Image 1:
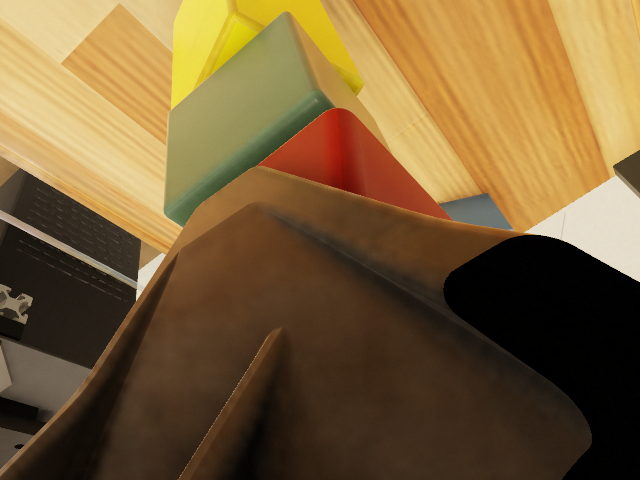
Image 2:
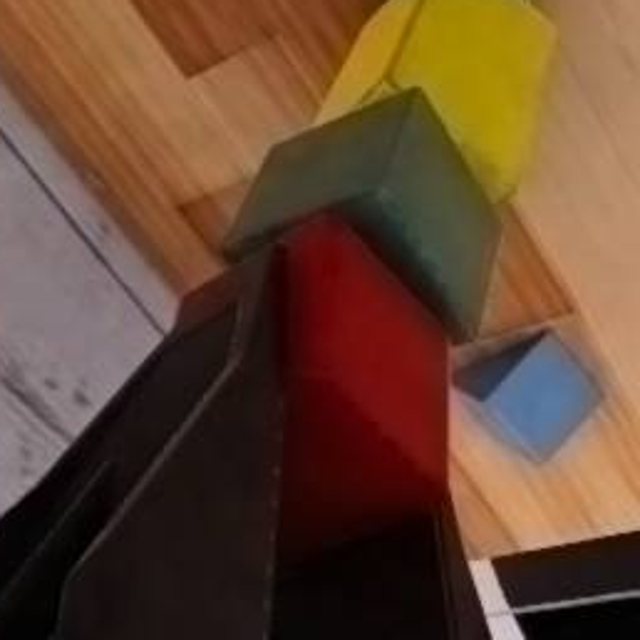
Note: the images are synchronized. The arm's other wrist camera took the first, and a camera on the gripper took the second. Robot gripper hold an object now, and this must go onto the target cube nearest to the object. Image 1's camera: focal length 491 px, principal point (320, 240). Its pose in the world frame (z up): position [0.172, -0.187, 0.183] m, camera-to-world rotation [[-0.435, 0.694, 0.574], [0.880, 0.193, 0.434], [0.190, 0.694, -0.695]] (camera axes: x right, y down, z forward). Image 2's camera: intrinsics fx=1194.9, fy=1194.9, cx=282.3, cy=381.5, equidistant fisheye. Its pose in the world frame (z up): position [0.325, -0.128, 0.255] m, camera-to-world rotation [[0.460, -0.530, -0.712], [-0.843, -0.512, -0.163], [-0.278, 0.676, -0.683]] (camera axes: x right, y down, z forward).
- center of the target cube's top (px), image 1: (300, 214)
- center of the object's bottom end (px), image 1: (327, 227)
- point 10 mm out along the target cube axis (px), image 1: (311, 261)
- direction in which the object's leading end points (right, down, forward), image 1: [-0.01, -0.69, 0.72]
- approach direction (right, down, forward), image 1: [-0.19, -0.69, 0.69]
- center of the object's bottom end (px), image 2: (314, 320)
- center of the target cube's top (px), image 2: (346, 296)
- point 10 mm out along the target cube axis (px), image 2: (328, 341)
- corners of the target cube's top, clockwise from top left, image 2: (210, 250), (379, 185), (482, 343), (317, 390)
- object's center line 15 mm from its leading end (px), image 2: (305, 396)
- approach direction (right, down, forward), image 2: [0.28, -0.68, 0.68]
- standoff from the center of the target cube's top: 5.0 mm
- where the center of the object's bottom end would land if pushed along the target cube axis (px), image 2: (323, 298)
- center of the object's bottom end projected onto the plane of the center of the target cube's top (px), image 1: (321, 205)
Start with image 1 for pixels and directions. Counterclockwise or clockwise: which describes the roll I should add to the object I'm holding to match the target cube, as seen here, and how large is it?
Clockwise, 4.9°.
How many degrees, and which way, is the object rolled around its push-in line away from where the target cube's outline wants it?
4.9° counterclockwise.
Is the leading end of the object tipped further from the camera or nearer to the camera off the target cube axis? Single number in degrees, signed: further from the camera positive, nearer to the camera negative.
3.2
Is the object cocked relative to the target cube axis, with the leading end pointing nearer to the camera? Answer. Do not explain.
no
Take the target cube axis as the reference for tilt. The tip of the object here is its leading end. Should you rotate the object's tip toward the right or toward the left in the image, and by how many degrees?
Toward the left, 9.9°
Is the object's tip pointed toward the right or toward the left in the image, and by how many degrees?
Toward the right, 9.9°
